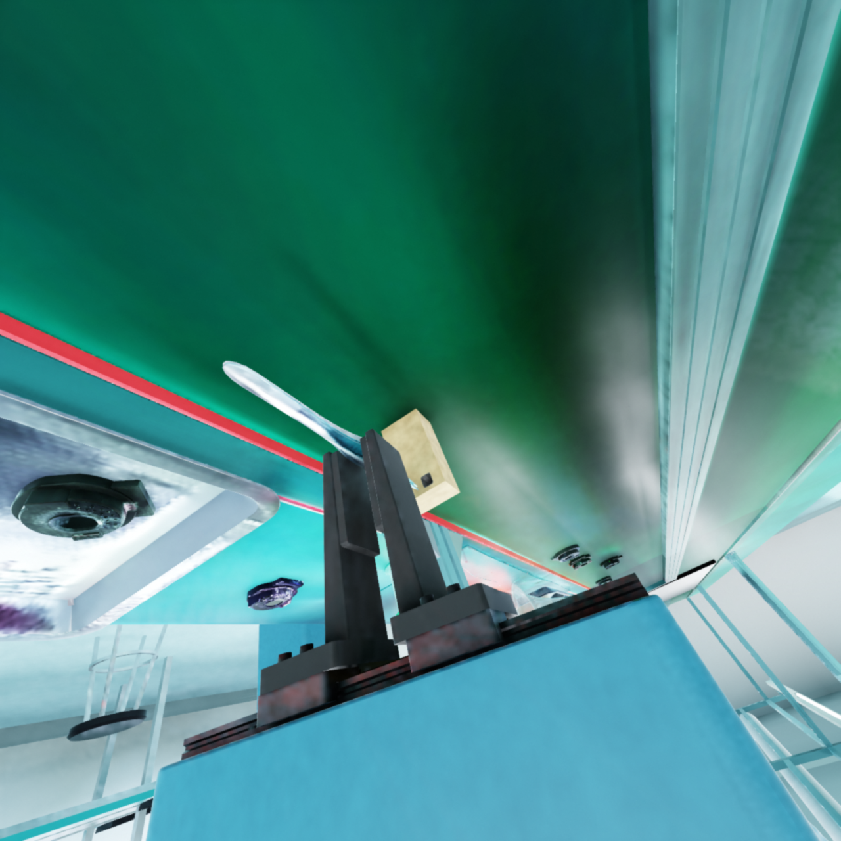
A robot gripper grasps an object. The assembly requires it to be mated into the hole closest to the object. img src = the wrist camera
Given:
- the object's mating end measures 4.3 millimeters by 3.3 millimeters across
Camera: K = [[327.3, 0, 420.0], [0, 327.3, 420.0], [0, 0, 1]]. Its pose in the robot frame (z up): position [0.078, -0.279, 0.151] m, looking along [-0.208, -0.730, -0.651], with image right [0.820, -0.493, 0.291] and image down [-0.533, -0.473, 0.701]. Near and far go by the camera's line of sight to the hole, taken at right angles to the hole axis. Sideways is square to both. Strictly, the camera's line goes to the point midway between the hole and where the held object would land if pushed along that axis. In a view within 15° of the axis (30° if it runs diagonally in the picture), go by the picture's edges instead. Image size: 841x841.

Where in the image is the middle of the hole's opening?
(426, 480)

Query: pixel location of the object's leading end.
(417, 487)

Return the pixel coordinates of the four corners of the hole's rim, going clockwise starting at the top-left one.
(421, 477), (429, 472), (433, 482), (424, 487)

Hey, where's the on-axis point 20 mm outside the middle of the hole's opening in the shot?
(409, 467)

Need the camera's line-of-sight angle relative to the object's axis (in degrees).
30°

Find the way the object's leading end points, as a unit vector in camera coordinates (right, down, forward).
[0.42, 0.44, 0.80]

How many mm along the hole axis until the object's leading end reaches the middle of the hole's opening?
2 mm

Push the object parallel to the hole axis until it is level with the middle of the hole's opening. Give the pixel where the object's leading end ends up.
(418, 488)

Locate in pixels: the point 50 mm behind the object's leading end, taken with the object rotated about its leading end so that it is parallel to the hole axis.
(365, 454)

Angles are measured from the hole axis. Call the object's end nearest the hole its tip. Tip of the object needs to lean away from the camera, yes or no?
No

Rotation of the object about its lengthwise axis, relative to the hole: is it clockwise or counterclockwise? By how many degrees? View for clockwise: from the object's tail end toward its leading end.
Hard to tell from this view: probably between 12° clockwise and 27° counterclockwise. I'd look again from closer, or from another side.

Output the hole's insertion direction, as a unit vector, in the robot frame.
[0.00, -1.00, 0.00]

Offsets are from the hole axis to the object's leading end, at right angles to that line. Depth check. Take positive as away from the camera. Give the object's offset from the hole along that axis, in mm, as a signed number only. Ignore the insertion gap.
+1

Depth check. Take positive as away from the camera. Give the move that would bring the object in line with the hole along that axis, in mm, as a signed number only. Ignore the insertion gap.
-1

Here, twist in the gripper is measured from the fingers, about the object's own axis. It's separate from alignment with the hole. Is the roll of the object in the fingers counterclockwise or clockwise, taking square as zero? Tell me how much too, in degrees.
Unclear from this view: somewhere between 23° clockwise and 17° counterclockwise. A closer look or another angle would help.

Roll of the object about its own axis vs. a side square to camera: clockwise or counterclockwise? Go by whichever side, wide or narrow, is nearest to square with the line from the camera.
Clockwise

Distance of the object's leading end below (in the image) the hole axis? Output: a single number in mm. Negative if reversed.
+7

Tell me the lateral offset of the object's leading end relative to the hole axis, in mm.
7 mm
